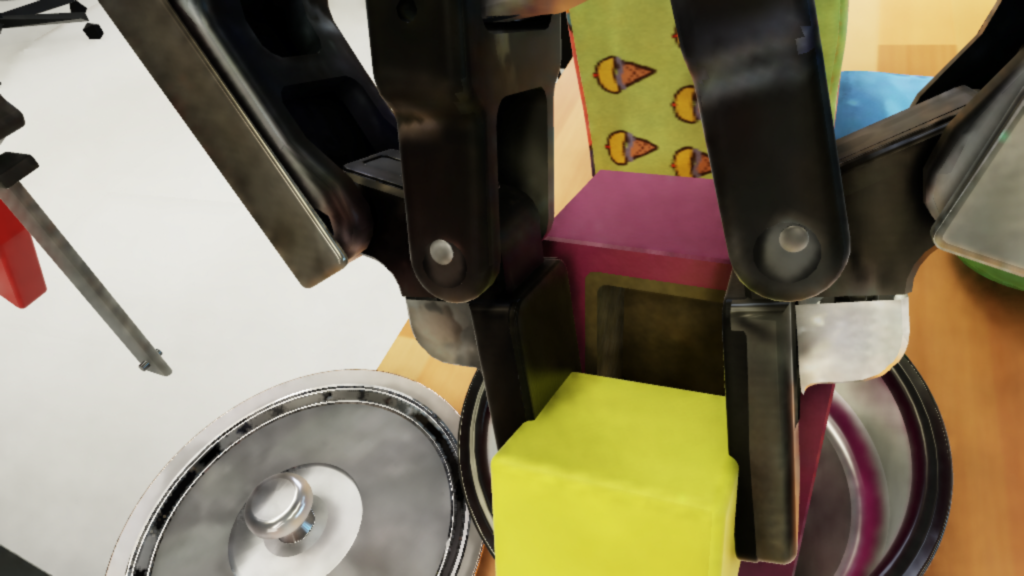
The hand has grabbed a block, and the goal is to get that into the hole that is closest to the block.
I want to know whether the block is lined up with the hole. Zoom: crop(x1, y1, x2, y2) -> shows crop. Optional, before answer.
crop(410, 136, 850, 576)
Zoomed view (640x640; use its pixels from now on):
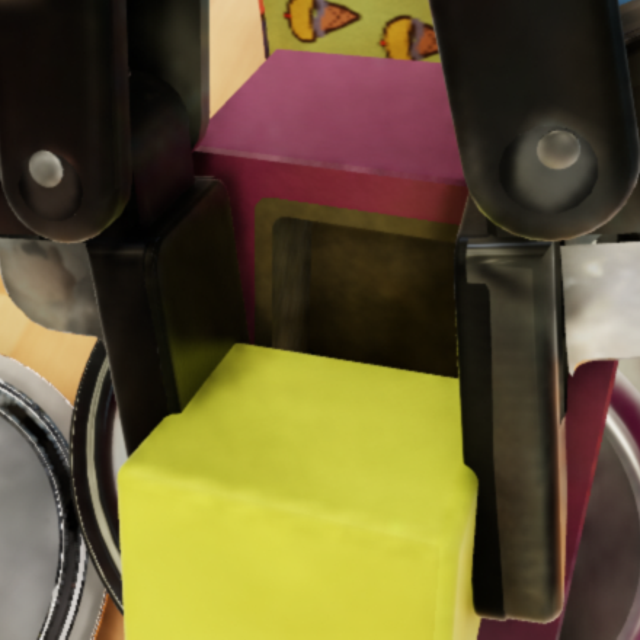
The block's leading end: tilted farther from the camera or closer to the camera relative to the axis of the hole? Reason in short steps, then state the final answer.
Leading end at [353, 477]
20 mm back along its center line: [300, 587]
If it were straight, that would be at [302, 618]
The difference has a component of 24.2 px closer to the camera
At about 6.88 px/mm, that's 24.2 / 6.88 = 3.5 mm
Its back end leans asin(3.5 / 20) = 10° that way, so its leading end points farther from the camera
So: farther
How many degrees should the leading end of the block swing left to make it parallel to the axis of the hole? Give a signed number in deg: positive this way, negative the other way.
+3
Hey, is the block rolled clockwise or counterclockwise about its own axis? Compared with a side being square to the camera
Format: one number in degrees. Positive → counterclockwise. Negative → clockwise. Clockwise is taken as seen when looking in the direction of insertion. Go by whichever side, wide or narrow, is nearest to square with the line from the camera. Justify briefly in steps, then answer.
Across its leading end, its midline runs from [230, 451] to [491, 507]
Square to the camera, that would run from [236, 415] to [479, 544]
So it's rolled about 19° counterclockwise
So: +19
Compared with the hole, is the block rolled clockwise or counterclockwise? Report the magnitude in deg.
counterclockwise, 3°
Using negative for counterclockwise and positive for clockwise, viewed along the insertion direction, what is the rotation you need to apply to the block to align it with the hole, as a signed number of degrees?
+3°
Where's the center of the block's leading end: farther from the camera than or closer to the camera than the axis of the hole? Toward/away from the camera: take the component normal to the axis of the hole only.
farther
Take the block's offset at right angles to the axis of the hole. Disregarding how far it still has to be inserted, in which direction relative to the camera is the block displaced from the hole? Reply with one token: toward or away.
away
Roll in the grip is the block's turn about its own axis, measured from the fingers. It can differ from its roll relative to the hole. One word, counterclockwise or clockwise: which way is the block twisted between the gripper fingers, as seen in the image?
clockwise
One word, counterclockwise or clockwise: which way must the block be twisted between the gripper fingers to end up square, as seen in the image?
counterclockwise
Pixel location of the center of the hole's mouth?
[401, 354]
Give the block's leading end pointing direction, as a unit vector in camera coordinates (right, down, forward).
[0.43, -0.29, 0.86]
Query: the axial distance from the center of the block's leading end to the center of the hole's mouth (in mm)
14.2 mm
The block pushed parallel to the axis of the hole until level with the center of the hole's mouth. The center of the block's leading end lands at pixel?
[381, 400]
